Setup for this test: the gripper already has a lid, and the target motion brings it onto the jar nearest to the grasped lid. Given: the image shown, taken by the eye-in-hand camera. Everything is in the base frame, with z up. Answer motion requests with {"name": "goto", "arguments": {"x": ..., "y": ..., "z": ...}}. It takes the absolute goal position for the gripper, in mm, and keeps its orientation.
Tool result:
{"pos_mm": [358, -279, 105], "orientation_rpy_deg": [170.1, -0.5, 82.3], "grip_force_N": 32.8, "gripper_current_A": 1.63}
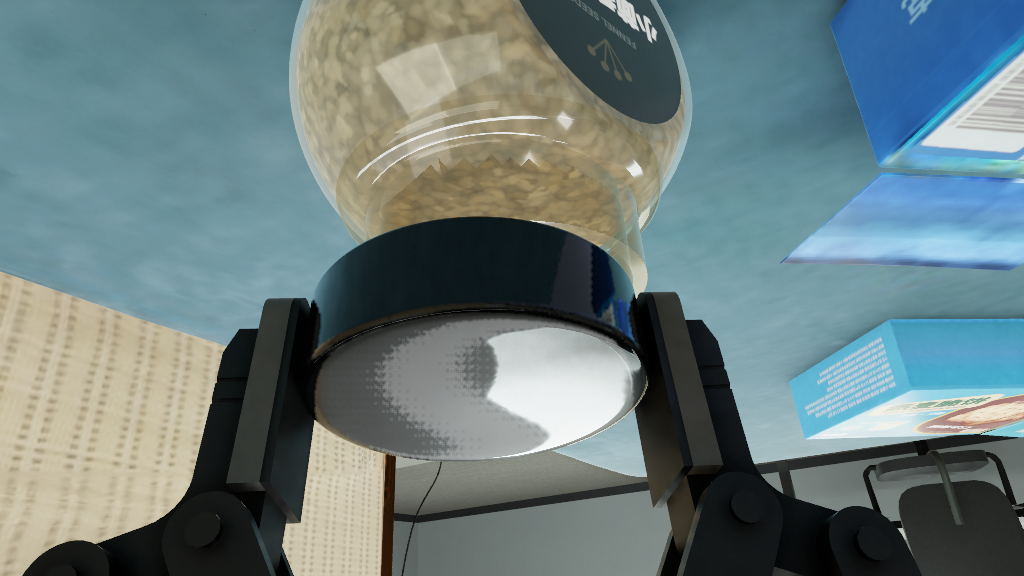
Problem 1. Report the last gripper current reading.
1.63 A
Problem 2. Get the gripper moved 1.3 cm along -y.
{"name": "goto", "arguments": {"x": 358, "y": -292, "z": 105}}
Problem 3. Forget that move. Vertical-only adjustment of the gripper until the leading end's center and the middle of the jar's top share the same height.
{"name": "goto", "arguments": {"x": 358, "y": -279, "z": 98}}
